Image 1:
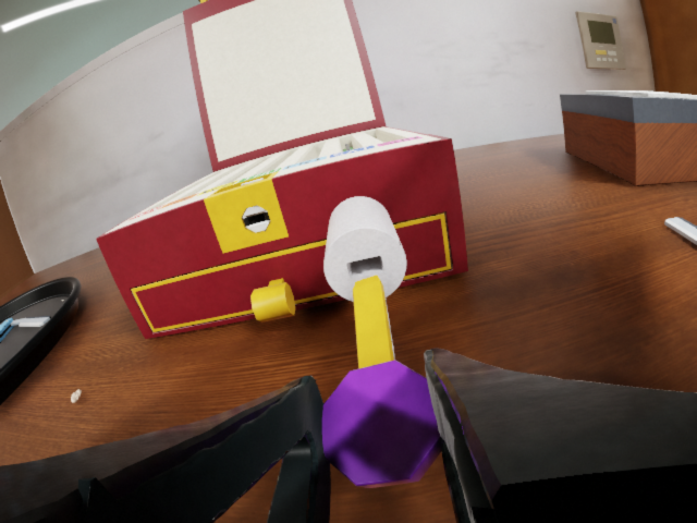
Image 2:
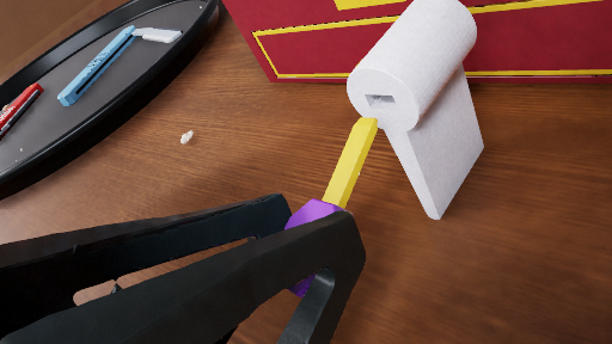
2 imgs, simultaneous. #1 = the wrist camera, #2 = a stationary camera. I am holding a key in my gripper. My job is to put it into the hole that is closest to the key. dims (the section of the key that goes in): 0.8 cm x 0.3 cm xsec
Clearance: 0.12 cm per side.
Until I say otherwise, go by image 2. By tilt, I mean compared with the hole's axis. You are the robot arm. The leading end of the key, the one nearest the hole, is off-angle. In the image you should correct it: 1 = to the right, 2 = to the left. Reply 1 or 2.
1
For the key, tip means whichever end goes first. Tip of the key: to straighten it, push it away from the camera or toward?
Away
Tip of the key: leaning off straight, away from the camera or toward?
Toward
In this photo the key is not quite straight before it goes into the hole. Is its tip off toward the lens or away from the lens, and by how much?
Toward the lens, 17°
